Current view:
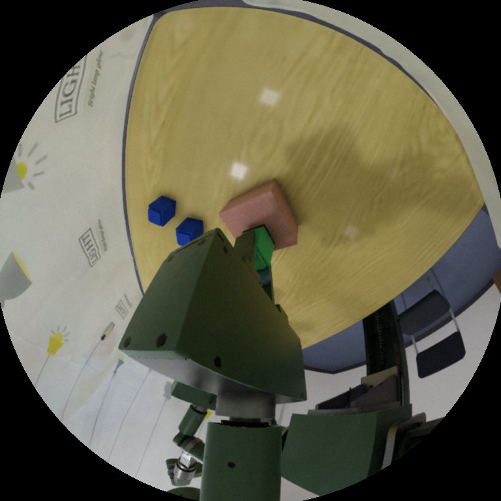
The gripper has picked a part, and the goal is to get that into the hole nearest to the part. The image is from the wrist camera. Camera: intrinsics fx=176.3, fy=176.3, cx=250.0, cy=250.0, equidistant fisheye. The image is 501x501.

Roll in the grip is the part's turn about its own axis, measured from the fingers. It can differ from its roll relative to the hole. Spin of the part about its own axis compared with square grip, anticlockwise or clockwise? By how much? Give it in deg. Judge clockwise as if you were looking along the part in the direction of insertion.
0°
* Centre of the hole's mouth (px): (258, 237)
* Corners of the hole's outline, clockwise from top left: (242, 231), (264, 223), (275, 244), (254, 250)
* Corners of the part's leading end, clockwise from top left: (242, 233), (263, 225), (274, 245), (253, 251)
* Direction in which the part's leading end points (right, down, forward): [0.25, -0.64, 0.72]
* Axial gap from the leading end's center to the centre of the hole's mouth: 0.8 mm
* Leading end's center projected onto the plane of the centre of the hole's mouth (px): (258, 238)
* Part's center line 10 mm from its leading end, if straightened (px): (256, 243)
